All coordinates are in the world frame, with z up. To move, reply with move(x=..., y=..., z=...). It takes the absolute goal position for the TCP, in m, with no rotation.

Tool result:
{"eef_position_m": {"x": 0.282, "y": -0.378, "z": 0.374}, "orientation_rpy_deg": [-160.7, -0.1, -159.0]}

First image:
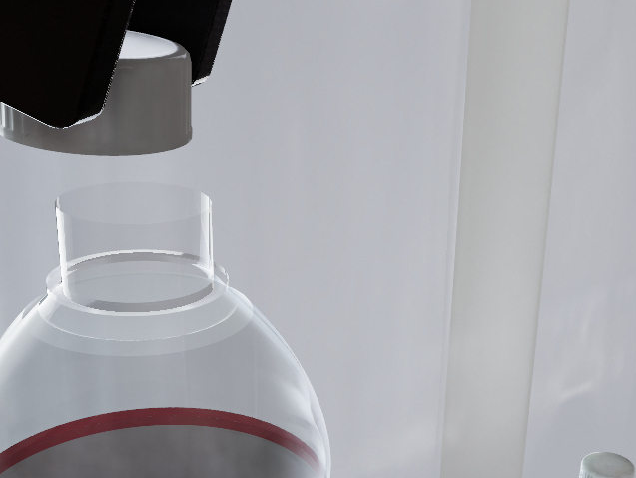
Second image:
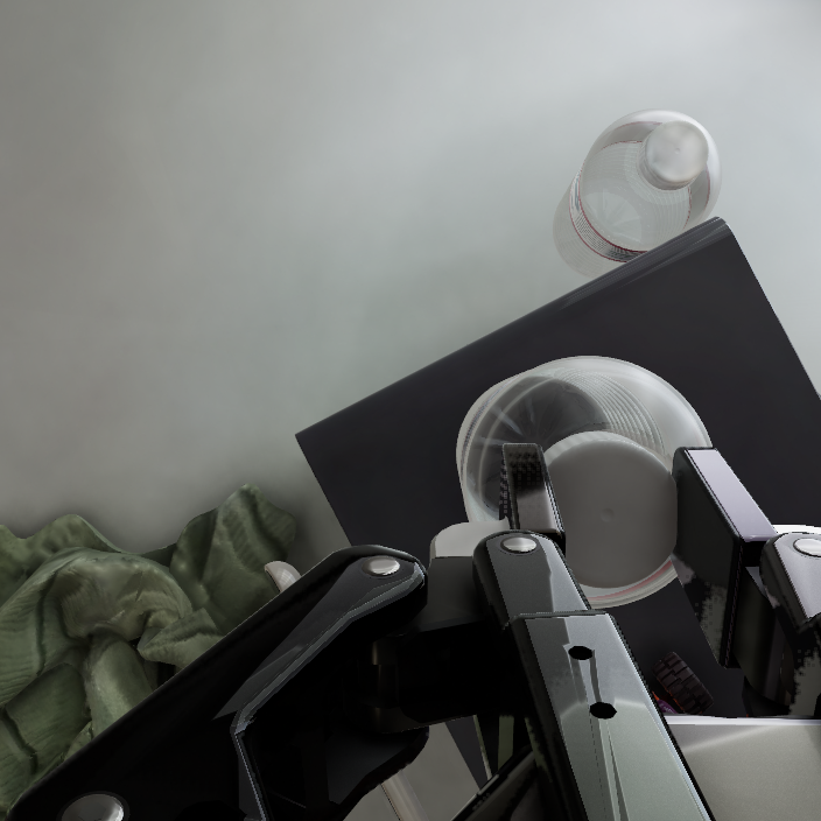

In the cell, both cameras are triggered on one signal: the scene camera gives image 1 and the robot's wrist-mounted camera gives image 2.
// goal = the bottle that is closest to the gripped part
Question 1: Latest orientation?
[-160.7, -0.1, -159.0]

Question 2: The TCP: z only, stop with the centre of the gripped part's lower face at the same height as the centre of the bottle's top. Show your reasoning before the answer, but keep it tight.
Now at {"x": 0.282, "y": -0.378, "z": 0.374}
Move by {"x": 0.000, "y": 0.000, "z": -0.026}
x: 0.282 + 0.000 = 0.282
y: -0.378 + 0.000 = -0.378
z: 0.374 - 0.026 = 0.348
Final answer: move(x=0.282, y=-0.378, z=0.348)
